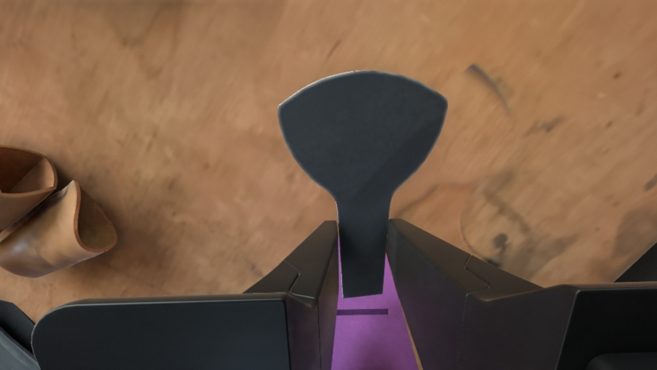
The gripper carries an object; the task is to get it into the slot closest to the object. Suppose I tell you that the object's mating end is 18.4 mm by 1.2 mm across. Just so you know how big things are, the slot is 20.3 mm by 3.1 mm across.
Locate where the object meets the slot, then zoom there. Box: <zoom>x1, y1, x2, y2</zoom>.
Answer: <zoom>150, 60, 440, 350</zoom>
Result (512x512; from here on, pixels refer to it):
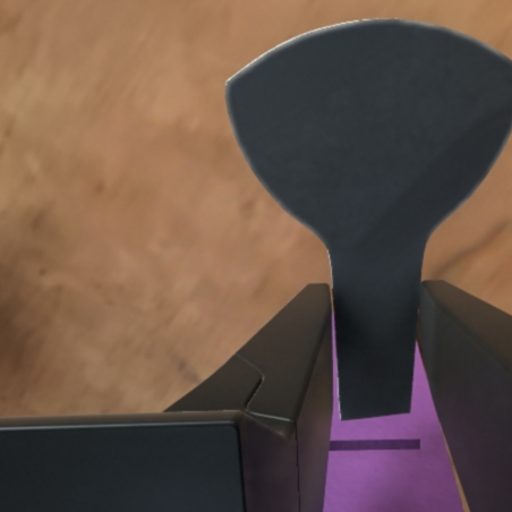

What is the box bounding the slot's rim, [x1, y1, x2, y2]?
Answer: [324, 438, 422, 450]

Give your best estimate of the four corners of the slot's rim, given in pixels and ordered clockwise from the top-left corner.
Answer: x=324, y=440, x=420, y=438, x=422, y=449, x=324, y=450

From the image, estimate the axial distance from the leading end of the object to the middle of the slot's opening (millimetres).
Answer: 12.3 mm

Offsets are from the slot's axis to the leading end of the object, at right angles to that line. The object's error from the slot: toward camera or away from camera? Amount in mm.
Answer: Toward camera, 6.3 mm.

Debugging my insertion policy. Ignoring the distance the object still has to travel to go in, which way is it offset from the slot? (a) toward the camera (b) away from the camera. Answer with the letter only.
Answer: a

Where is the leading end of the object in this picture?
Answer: x=375, y=415

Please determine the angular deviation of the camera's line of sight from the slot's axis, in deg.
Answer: 50°

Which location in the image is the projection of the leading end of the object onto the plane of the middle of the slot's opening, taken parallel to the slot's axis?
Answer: x=374, y=466

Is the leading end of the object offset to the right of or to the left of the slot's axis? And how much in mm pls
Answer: right, 0.4 mm

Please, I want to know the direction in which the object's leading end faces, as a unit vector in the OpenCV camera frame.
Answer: [0.03, 0.94, 0.34]

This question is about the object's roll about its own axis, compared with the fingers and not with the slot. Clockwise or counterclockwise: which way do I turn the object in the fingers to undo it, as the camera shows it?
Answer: clockwise

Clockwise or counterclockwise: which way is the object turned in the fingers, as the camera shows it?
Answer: counterclockwise

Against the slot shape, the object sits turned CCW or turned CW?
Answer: CCW

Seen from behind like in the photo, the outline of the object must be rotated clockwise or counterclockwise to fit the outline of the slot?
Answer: clockwise

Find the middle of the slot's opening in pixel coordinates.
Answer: x=373, y=444

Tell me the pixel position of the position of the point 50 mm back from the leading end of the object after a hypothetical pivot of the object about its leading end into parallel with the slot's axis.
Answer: x=375, y=164
